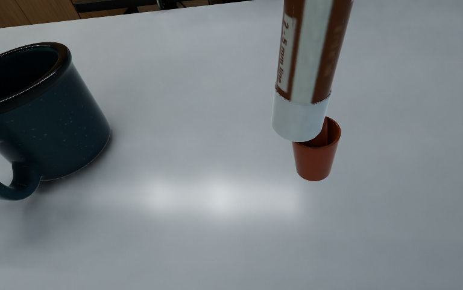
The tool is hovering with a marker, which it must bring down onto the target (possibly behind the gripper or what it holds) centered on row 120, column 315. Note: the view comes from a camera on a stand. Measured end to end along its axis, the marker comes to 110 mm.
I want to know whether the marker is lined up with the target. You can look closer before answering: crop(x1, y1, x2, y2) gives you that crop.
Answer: crop(230, 30, 360, 160)
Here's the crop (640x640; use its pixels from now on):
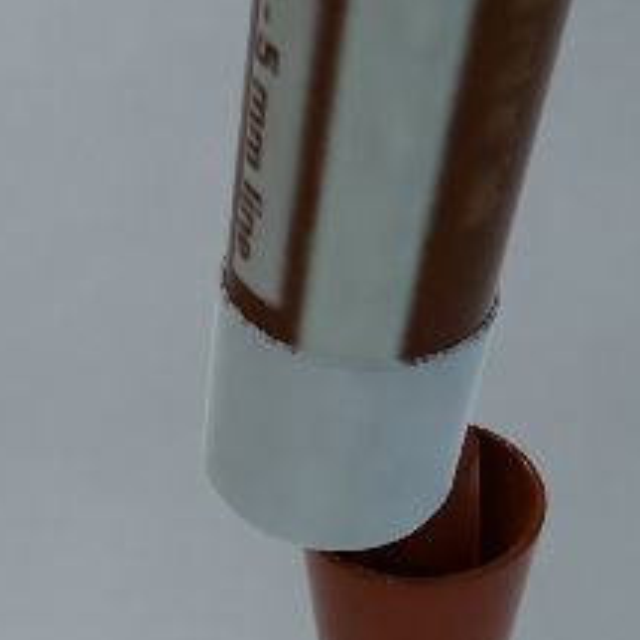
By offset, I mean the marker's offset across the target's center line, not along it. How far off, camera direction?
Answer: 5.7 mm too close to the camera.
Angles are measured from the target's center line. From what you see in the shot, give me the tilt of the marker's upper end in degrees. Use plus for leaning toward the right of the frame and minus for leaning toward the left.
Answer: 8°
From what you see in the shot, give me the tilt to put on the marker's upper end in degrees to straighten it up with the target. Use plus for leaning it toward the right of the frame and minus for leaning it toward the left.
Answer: -8°
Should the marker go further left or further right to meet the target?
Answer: right
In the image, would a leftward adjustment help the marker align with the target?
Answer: No
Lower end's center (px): (324,469)
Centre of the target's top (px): (420,443)
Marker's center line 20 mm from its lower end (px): (364,235)
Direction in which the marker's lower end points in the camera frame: [0.03, 0.68, 0.73]
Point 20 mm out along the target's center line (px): (430,217)
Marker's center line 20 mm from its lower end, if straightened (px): (319,237)
